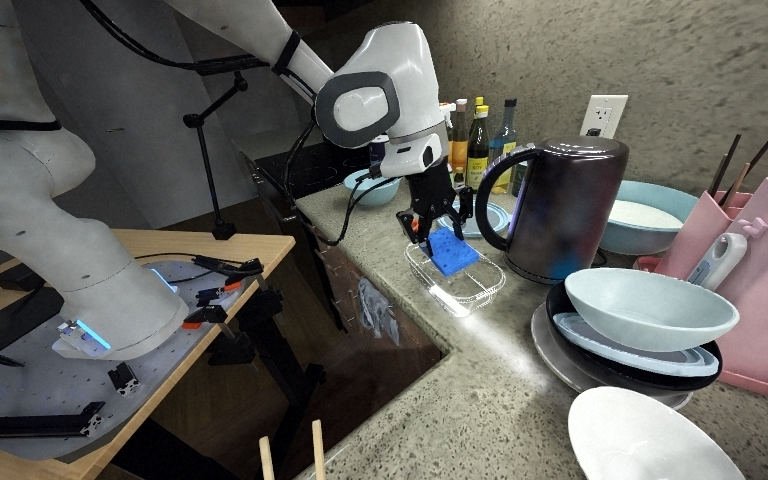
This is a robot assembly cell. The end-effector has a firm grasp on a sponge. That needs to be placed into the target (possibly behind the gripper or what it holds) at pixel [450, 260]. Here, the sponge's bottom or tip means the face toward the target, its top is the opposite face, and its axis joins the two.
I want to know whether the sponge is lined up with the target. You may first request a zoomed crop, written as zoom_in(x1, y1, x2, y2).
zoom_in(370, 170, 540, 340)
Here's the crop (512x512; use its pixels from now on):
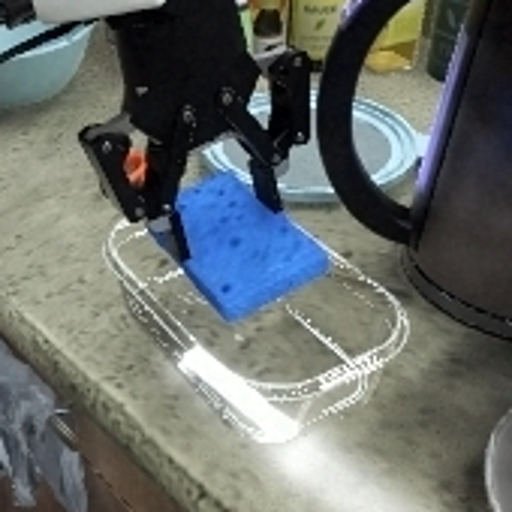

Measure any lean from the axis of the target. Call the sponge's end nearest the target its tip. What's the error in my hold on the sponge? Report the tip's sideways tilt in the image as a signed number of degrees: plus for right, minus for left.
10.5°

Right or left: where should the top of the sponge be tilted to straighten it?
right

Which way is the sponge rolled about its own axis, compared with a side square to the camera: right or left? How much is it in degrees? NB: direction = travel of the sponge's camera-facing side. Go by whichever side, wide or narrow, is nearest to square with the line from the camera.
Right, 22.8°

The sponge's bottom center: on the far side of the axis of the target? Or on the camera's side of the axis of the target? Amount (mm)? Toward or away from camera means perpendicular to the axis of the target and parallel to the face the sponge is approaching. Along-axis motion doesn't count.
Unclear from this view: probably between 2.0 mm to the far side and 15.0 mm to the far side. I'd look again from closer, or from another side.

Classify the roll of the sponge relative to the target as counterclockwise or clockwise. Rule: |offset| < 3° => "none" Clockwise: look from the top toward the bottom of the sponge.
Clockwise

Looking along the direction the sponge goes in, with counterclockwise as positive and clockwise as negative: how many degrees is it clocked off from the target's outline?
-5.1°

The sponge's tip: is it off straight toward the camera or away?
Away, by 5.5°.

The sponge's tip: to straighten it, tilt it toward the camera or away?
Toward, by 5.5°.
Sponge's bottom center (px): (230, 247)
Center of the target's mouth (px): (241, 272)
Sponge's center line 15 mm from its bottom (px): (226, 230)
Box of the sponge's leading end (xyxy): [143, 183, 334, 326]
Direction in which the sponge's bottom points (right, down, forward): [0.30, 0.76, 0.58]
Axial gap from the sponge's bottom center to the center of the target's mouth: 9.8 mm
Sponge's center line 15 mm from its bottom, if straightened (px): (231, 228)
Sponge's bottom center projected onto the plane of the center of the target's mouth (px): (230, 259)
